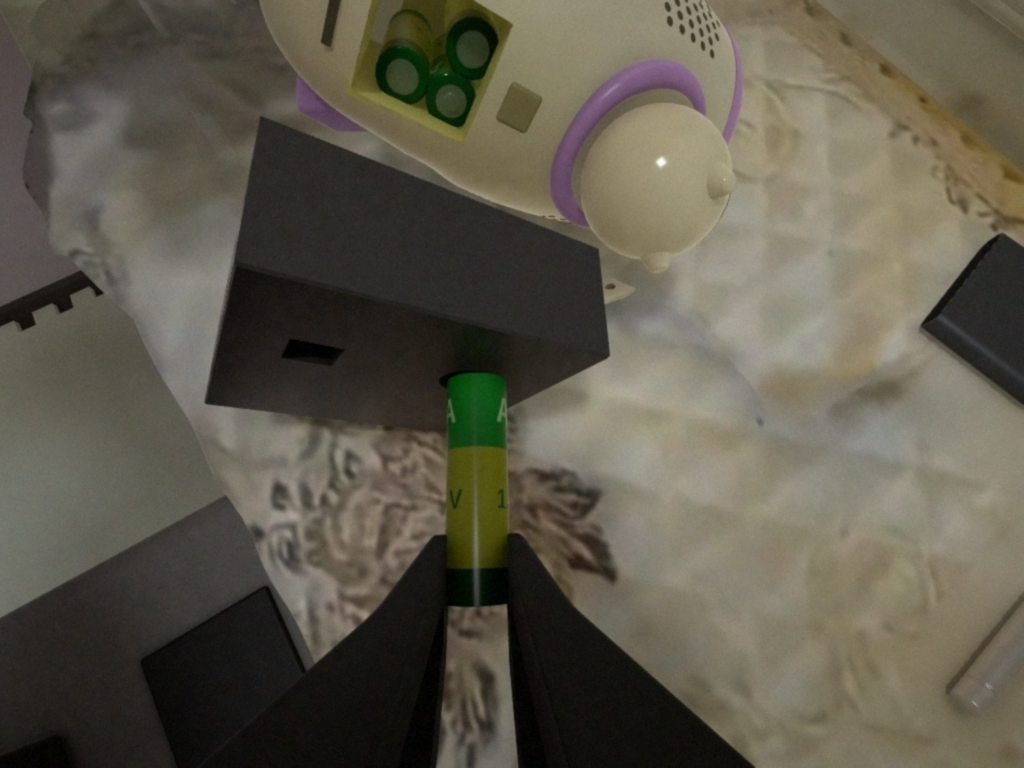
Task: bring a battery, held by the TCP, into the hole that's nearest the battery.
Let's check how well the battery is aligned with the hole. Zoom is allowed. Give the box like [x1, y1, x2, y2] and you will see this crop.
[330, 250, 660, 580]
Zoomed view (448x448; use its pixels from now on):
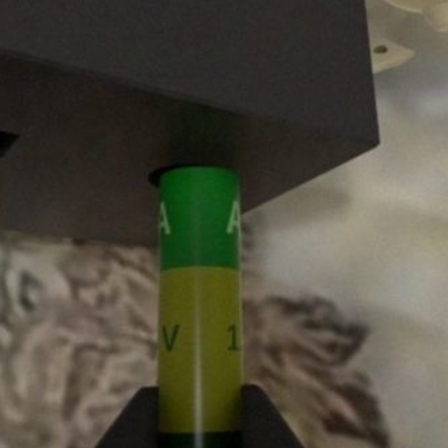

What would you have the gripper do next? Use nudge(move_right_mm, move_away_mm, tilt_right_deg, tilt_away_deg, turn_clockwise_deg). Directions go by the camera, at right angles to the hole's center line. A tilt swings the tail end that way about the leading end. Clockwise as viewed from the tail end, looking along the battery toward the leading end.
nudge(-1.9, 8.2, 0, -2, 0)

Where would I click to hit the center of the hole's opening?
(189, 179)

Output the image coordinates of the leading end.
(199, 172)

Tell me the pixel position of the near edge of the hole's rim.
(188, 163)

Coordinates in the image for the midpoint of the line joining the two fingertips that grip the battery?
(200, 416)

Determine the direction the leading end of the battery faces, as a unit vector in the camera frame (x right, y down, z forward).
[-0.02, -0.95, 0.31]

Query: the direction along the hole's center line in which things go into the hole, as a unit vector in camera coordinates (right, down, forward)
[-0.03, -0.94, 0.34]

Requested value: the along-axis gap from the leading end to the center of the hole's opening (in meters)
0.0017 m

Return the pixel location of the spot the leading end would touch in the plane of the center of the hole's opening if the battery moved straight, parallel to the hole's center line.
(199, 163)

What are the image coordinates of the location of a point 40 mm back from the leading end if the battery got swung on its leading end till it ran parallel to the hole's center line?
(201, 409)

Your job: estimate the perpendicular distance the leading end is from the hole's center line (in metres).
0.0084 m
